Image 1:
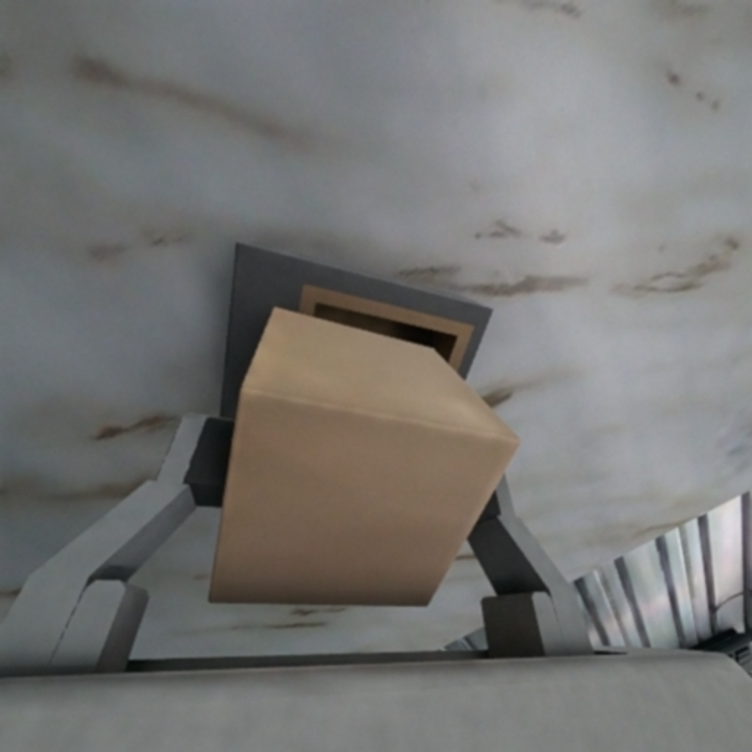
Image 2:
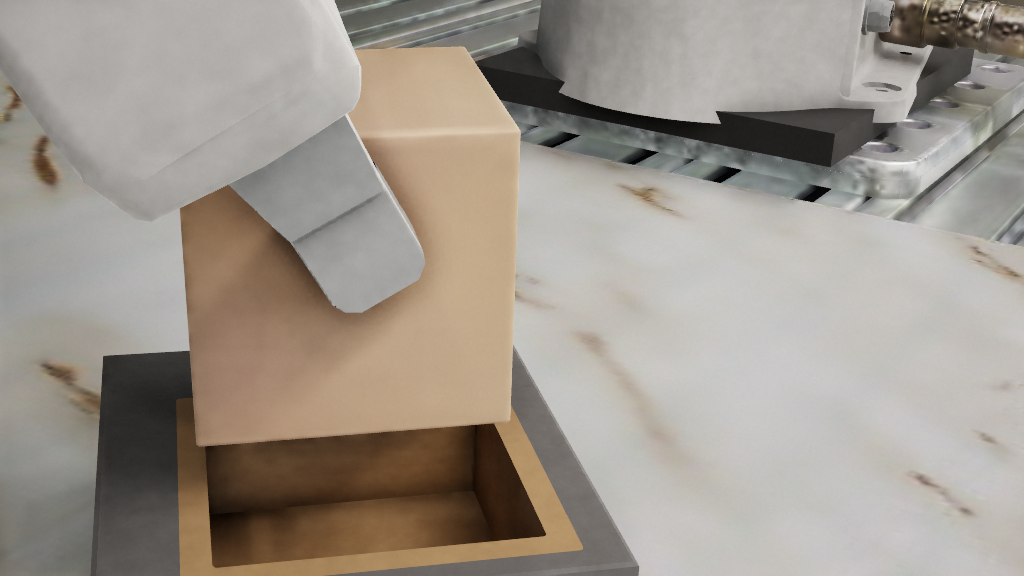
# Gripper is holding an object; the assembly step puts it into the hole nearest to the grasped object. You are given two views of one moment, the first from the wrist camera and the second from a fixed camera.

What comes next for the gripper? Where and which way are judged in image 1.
Turn the object 2° counterclockwise, as seen from its rear end. Shift the object 15.0 mm right and 5.0 mm away from the camera. Then guide it straight in.
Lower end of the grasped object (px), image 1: (338, 399)
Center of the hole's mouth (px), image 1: (372, 385)
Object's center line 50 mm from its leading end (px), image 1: (349, 494)
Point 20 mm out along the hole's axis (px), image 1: (379, 407)
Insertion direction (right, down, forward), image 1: [-0.15, -0.39, 0.91]
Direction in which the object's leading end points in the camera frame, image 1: [-0.16, -0.42, 0.89]
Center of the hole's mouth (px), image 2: (361, 467)
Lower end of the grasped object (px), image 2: (343, 364)
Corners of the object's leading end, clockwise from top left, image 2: (198, 313), (461, 297), (512, 423), (197, 448)
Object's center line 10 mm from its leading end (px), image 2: (342, 321)
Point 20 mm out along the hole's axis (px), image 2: (361, 379)
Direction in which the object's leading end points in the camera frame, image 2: [-0.02, 0.91, 0.40]
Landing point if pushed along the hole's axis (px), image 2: (343, 431)
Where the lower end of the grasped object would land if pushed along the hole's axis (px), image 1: (337, 382)

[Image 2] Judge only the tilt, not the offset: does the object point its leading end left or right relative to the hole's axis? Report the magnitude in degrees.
Right, 1°
